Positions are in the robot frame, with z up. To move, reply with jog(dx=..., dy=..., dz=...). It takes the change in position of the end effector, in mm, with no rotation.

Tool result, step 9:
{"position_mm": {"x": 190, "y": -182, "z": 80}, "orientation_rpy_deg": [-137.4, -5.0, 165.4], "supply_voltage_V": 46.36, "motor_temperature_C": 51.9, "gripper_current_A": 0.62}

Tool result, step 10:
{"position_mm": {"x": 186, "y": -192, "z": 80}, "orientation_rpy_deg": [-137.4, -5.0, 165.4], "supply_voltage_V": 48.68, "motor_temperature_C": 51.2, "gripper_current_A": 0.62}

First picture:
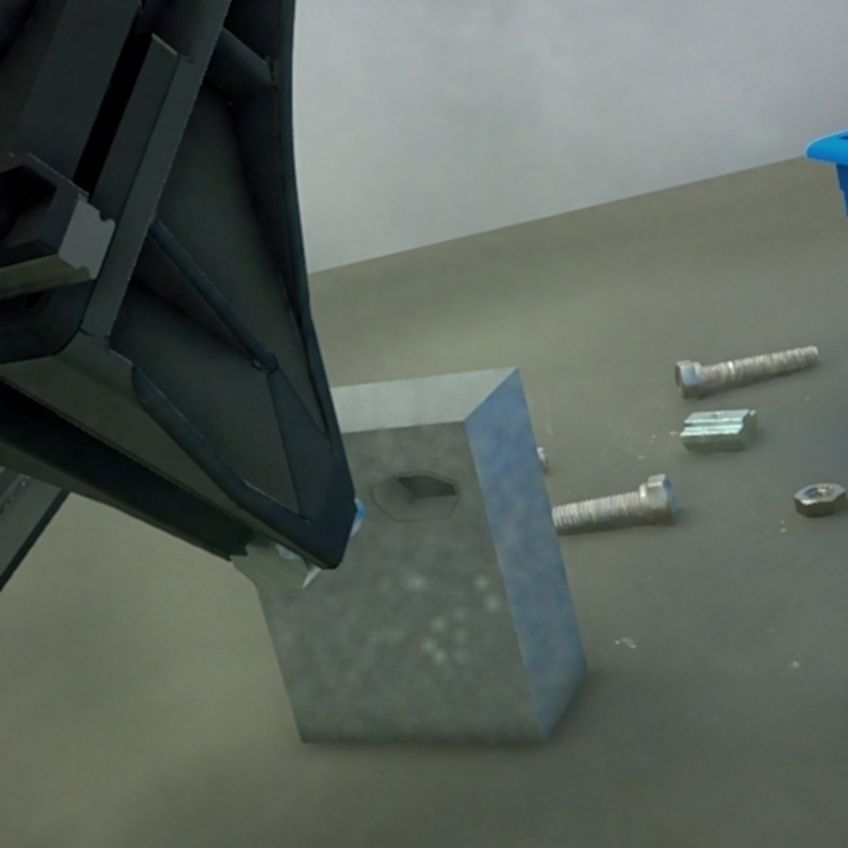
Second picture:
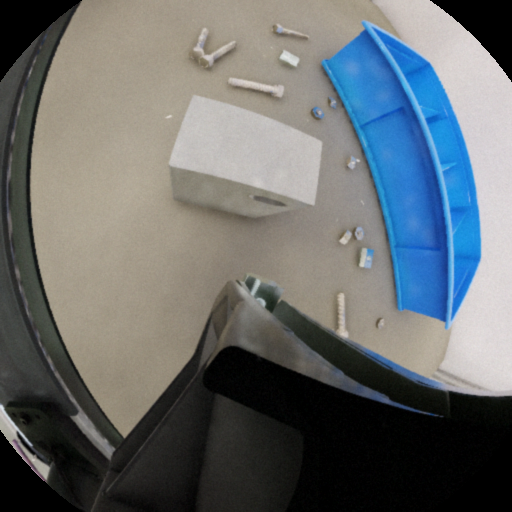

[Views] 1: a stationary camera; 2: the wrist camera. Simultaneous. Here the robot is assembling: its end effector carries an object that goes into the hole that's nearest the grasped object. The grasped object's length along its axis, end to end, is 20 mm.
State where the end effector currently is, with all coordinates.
{"x": 186, "y": -192, "z": 80}
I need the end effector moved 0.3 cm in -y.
jog(dx=0, dy=-3, dz=0)
